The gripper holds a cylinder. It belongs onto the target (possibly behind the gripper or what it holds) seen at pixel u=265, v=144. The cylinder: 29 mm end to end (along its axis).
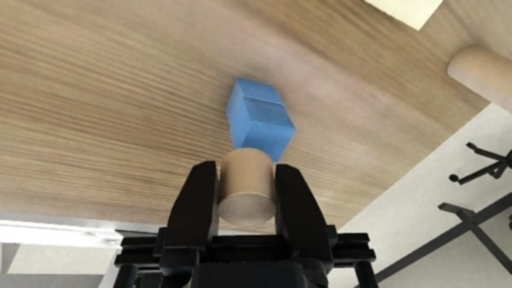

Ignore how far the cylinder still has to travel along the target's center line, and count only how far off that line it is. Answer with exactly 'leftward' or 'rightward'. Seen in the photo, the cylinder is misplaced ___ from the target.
leftward
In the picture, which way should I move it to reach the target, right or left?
right
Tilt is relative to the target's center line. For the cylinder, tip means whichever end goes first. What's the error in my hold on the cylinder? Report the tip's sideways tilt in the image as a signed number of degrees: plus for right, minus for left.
11°
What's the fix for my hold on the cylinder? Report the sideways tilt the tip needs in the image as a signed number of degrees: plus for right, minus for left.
-11°
